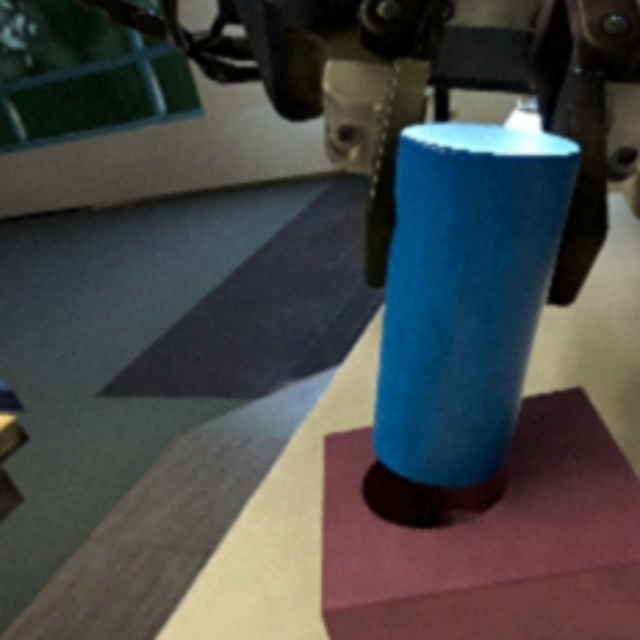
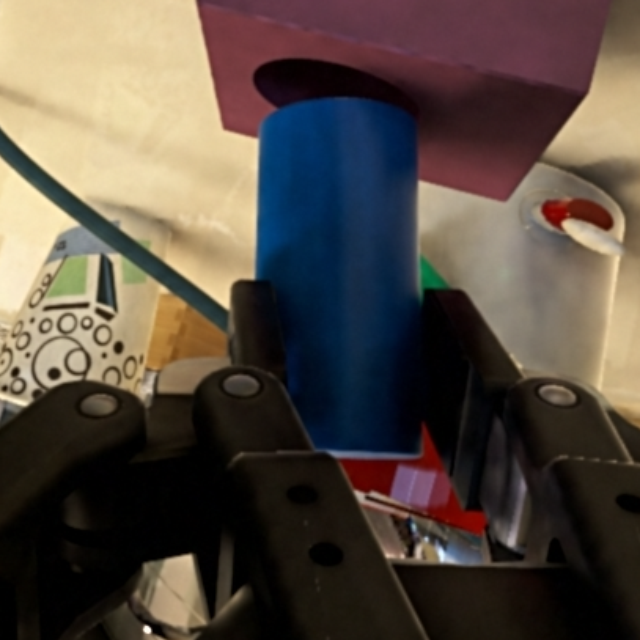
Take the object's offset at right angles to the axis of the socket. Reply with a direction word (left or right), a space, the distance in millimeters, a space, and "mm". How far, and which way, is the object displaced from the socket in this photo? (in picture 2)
right 1.8 mm

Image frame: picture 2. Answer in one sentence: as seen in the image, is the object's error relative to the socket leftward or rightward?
Its error is rightward.

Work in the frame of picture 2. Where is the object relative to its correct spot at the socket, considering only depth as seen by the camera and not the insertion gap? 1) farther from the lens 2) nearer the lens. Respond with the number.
2

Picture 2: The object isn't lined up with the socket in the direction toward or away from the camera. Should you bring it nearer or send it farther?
Farther

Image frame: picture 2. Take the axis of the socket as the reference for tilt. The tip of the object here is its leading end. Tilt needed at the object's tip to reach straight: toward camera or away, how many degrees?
Toward, 2°

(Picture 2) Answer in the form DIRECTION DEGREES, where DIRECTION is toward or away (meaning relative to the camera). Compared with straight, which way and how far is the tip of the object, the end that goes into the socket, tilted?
away 2

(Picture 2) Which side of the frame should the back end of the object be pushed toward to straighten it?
Left

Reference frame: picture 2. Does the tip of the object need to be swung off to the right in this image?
Yes.

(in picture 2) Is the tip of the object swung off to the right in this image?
No.
